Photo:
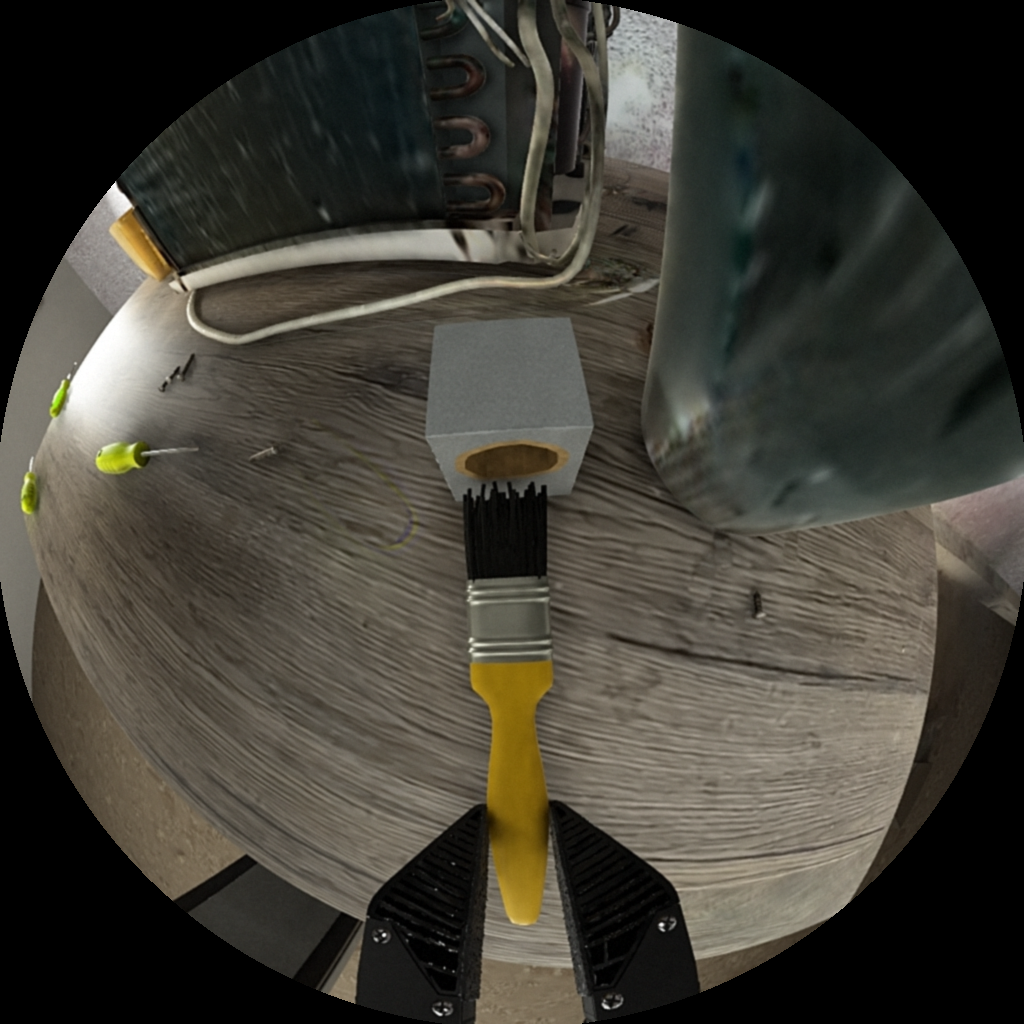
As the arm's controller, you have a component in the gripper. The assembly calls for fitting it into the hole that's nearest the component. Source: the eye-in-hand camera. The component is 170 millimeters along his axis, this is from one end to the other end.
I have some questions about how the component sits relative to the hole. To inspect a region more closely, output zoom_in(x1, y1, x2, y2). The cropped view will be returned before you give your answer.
zoom_in(230, 320, 760, 850)
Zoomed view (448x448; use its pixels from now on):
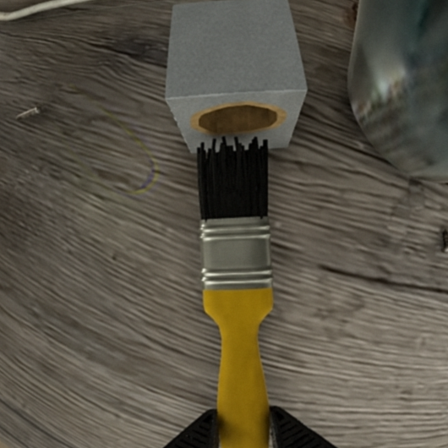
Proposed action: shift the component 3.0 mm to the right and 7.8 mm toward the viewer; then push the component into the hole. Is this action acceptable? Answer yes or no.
Yes. It's already straight, so go ahead.
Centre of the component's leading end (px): [231, 142]
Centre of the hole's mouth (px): [237, 119]
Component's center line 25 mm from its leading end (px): [233, 203]
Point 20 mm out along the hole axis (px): [240, 168]
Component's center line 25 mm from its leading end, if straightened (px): [234, 203]
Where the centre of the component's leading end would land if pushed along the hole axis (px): [230, 128]
